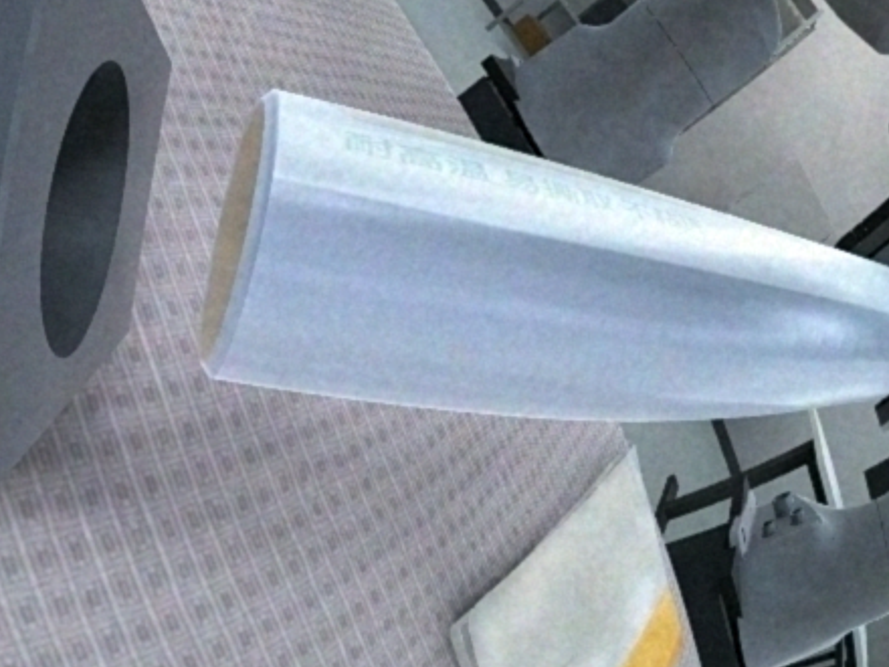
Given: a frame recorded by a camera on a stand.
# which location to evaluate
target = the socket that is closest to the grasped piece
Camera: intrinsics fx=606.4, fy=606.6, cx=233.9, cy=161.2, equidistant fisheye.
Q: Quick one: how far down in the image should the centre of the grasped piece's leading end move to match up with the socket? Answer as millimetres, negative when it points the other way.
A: 0.2
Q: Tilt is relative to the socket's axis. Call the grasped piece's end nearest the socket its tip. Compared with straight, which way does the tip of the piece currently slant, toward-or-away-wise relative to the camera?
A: Toward the camera
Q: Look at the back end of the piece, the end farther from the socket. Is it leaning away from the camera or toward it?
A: Away
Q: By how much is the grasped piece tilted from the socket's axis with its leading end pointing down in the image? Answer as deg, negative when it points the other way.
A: -2
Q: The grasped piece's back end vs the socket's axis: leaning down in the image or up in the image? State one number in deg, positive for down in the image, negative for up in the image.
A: 2
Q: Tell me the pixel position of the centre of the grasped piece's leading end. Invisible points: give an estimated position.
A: (226, 230)
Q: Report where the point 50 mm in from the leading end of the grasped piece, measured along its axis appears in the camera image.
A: (545, 288)
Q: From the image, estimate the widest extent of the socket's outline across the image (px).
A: 300 px
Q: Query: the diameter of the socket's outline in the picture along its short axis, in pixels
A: 73 px
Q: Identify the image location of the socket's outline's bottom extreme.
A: (70, 355)
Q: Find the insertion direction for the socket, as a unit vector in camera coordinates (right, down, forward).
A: [-0.99, -0.16, 0.02]
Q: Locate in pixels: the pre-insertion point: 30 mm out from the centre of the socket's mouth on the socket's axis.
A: (317, 246)
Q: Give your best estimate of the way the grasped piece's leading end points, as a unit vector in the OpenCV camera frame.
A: [-0.97, -0.21, -0.09]
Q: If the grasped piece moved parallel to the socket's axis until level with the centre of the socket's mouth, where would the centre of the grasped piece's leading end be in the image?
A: (93, 207)
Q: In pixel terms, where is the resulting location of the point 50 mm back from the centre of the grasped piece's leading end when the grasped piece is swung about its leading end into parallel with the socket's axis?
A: (568, 277)
